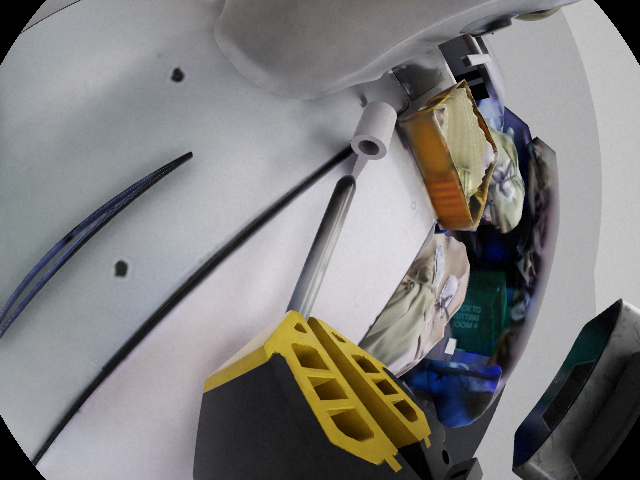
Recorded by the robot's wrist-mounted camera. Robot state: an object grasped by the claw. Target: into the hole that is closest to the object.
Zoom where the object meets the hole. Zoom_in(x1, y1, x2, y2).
zoom_in(290, 120, 440, 270)
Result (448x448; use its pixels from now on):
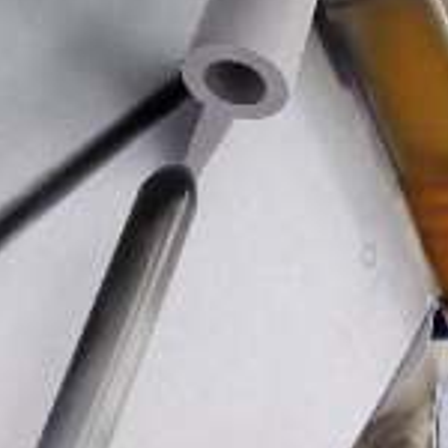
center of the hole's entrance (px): [234, 83]
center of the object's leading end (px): [178, 172]
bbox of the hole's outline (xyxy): [203, 60, 267, 105]
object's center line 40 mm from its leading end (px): [87, 411]
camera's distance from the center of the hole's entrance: 13.5 cm
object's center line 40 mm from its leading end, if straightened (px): [88, 410]
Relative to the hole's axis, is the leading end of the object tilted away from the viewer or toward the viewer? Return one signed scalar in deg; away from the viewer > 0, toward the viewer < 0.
-1
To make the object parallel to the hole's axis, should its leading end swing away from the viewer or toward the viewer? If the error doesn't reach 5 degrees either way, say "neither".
neither
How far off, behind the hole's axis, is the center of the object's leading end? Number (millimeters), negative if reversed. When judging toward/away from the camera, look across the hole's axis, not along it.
-3.9
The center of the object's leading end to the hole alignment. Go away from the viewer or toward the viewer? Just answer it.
away
